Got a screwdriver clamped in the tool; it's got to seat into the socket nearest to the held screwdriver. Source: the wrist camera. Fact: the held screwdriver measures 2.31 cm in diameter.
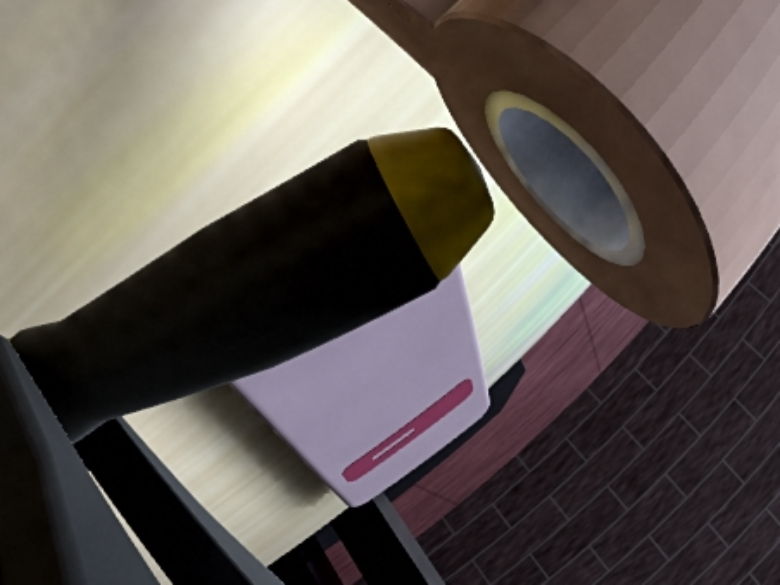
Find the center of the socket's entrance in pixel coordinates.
x=562, y=180
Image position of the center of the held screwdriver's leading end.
x=480, y=167
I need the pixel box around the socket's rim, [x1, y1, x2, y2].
[498, 107, 629, 250]
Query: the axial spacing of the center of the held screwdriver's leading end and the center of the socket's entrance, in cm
0.6 cm
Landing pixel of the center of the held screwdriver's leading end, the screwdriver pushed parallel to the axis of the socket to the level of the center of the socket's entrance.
x=509, y=138
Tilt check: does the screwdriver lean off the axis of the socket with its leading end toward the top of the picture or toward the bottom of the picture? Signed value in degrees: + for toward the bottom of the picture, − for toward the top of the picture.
14.4
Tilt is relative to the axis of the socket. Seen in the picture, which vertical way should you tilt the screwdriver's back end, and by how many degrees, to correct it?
Down, 14.4°
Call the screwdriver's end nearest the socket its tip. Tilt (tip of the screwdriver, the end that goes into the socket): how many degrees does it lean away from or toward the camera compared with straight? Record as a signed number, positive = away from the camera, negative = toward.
-11.8°
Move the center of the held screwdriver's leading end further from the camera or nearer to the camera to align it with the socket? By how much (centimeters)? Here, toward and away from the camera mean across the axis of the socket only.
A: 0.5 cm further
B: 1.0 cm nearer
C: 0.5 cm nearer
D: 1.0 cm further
C
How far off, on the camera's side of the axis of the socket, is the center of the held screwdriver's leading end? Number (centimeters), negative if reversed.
-0.5
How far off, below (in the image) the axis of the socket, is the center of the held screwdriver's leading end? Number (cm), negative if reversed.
-0.9
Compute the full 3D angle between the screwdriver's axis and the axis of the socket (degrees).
18.6°
